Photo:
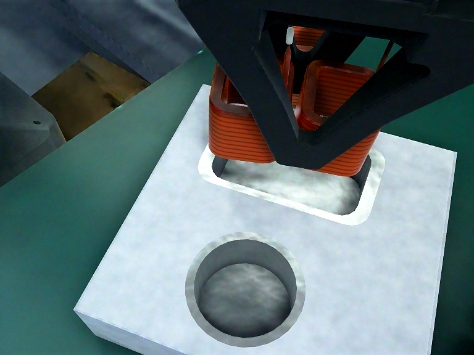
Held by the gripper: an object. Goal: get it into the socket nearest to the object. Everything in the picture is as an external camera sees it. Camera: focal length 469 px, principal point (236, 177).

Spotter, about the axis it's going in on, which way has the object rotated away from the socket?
Counterclockwise

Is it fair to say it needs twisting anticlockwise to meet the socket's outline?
No

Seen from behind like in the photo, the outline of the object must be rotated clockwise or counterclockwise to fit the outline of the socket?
clockwise

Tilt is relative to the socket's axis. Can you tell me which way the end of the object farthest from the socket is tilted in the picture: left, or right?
Right

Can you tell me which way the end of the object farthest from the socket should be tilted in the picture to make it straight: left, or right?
Left

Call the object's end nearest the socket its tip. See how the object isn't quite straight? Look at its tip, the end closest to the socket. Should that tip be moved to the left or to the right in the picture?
Right

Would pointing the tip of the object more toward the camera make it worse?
Yes

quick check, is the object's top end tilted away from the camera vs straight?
yes

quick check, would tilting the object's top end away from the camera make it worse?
yes

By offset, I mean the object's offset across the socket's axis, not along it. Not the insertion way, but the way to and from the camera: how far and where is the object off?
2.7 mm too far from the camera

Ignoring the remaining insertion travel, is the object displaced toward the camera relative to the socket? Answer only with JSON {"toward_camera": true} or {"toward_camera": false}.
{"toward_camera": false}

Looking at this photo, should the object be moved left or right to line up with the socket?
It should be moved right.

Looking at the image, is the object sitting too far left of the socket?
Yes
